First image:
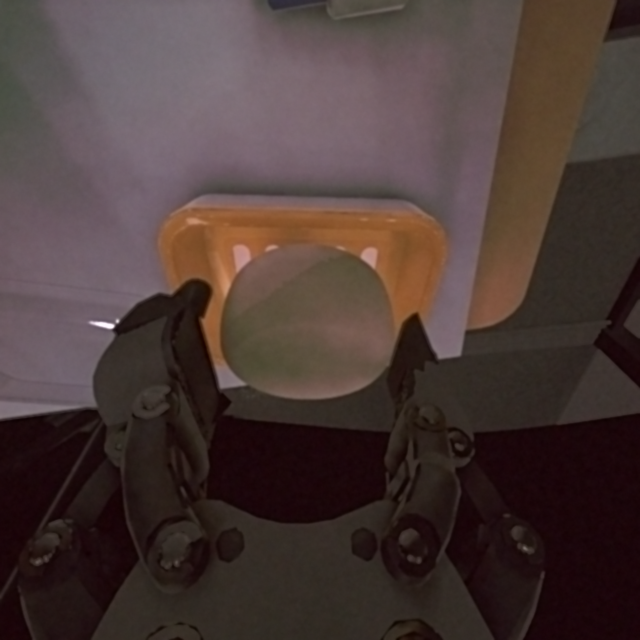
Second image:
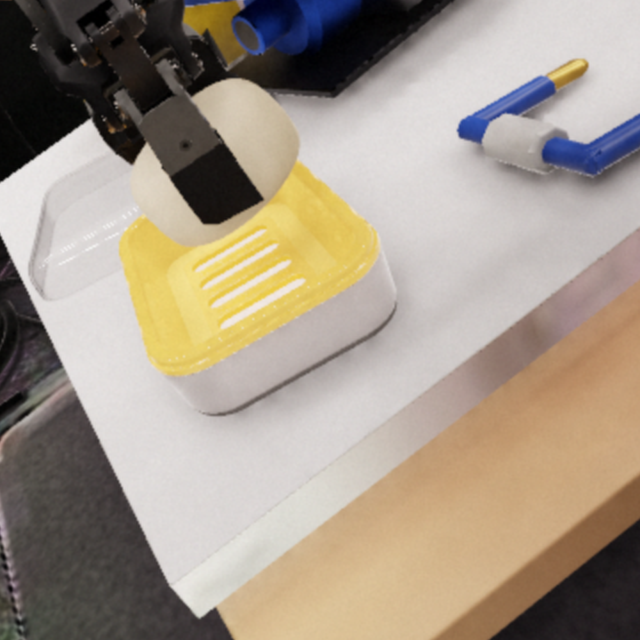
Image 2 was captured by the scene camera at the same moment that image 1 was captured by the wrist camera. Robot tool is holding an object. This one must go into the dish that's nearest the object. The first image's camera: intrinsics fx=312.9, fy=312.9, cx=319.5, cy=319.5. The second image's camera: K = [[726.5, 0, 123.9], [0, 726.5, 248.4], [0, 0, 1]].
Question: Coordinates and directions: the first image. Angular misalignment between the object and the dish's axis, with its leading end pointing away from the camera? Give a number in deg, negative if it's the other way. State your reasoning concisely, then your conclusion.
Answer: If it were straight, the object would be seen about 36° from end-on
It's seen about 48° from end-on
Its rear end leans 48 - 36 = 12° away from the camera, so its leading end points towards the camera
So: -12
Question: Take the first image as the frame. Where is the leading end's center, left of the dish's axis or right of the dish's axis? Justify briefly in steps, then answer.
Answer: Leading end at [308, 301], dish at [305, 306]
Gap along the axis ≈ 16.3 mm
Pushed straight in, it lands at [308, 281]
Its miss has a component of 2.9 px right
Scale that way ≈ 2.05 px/mm
Offset = 2.9 / 2.05 = 1.4 mm
So: right
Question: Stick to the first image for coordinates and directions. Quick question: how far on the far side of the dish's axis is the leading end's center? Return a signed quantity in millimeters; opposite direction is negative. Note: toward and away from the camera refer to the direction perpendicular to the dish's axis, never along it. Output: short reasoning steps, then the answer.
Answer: The first image: leading end at [308, 301], dish at [305, 306]
The second image: leading end at [236, 187], dish at [222, 235]
Let g be the gap along the axis, d the offset away from the first image's camera, and s the offset to the right in the first image
s ≈ 1.4 mm
In the first image it looks -2.1 mm out along the axis: 0.6 g + 0.8 d - 0.01 s = -2.1
In the second image it looks 13.9 mm out along the axis: 0.88 g - 0.01 d - 0.47 s = 13.9
Solving: g = 16.4 mm, d = -14.9 mm
So: -14.9
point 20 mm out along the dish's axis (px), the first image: [305, 332]
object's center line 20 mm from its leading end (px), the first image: [308, 339]
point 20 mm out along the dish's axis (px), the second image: [200, 198]
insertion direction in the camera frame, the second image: [0.51, 0.75, 0.42]
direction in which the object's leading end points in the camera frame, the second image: [0.69, 0.62, 0.37]
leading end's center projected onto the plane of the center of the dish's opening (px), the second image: [254, 218]
